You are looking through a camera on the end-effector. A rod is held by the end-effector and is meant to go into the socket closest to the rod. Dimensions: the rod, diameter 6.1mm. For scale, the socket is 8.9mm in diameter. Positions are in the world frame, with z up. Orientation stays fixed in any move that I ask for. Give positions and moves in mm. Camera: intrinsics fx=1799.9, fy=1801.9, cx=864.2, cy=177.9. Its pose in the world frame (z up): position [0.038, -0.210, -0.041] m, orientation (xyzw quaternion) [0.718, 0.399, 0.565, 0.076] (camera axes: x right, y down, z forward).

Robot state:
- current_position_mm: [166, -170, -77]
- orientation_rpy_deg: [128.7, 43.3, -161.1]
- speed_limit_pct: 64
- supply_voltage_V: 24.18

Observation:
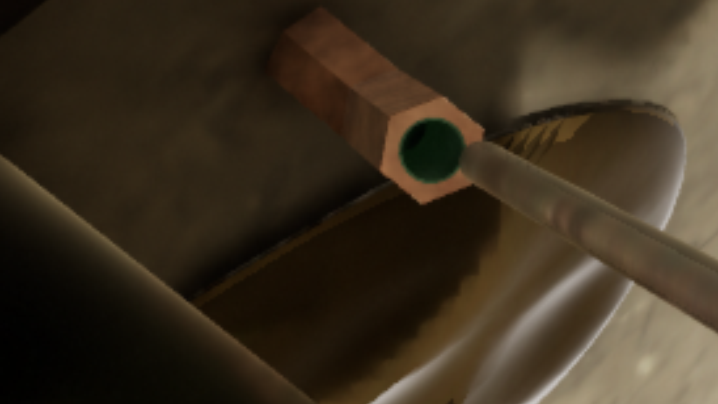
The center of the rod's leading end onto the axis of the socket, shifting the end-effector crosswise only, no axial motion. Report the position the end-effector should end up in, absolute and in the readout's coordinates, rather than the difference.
[165, -173, -79]
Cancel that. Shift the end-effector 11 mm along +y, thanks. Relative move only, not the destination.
[0, 11, 0]
